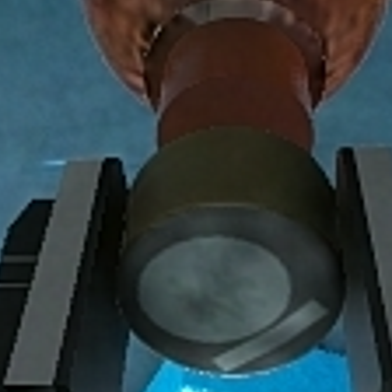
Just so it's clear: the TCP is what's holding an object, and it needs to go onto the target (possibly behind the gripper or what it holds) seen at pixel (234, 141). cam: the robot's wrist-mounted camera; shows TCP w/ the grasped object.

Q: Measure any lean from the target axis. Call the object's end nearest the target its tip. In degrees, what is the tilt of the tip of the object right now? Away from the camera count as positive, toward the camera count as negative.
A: +10°
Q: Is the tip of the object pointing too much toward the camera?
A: No
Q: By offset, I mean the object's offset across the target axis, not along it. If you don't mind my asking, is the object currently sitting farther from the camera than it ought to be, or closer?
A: farther
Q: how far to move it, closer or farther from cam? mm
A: closer, 2.5 mm
